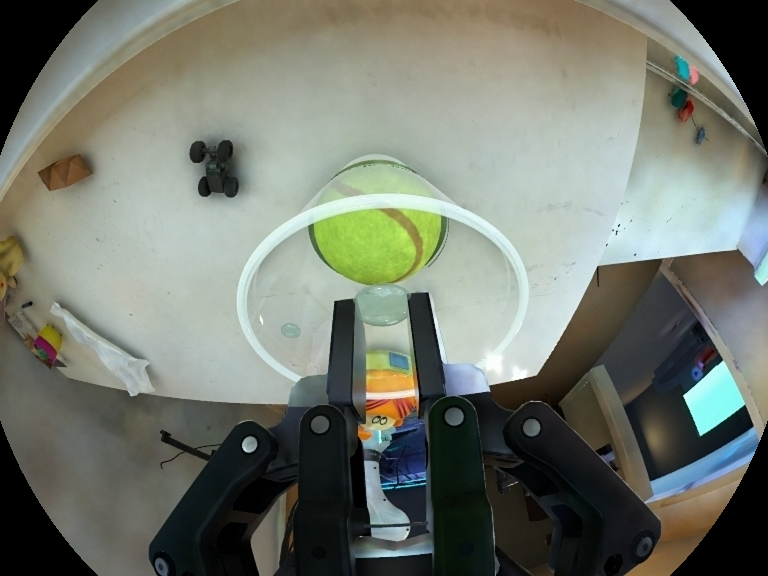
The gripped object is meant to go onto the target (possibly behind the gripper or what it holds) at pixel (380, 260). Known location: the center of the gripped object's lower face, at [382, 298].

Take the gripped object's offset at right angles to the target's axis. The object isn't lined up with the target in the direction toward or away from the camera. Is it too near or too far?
Too near

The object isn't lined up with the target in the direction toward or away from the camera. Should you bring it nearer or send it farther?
Farther

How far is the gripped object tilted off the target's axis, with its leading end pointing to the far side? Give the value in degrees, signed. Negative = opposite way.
-8.2

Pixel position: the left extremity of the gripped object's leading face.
[353, 300]

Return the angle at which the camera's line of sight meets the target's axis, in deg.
37.6°

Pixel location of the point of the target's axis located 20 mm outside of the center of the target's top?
[382, 294]

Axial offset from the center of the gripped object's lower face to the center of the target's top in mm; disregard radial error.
26.1 mm

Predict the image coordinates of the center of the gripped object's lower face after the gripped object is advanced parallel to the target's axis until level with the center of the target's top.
[379, 253]
